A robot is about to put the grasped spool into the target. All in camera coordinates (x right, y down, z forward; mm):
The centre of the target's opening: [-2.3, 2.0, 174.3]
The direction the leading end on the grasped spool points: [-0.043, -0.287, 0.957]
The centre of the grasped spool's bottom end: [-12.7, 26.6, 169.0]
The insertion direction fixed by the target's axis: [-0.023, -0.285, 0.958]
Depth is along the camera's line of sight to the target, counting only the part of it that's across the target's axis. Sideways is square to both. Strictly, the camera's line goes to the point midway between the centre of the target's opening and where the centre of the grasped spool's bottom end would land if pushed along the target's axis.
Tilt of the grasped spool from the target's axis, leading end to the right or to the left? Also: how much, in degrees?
left, 1°

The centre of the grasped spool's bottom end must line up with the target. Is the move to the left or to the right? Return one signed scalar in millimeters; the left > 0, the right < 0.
-9.4

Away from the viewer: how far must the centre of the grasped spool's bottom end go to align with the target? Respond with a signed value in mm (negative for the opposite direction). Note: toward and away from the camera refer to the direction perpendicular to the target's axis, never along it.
-22.6
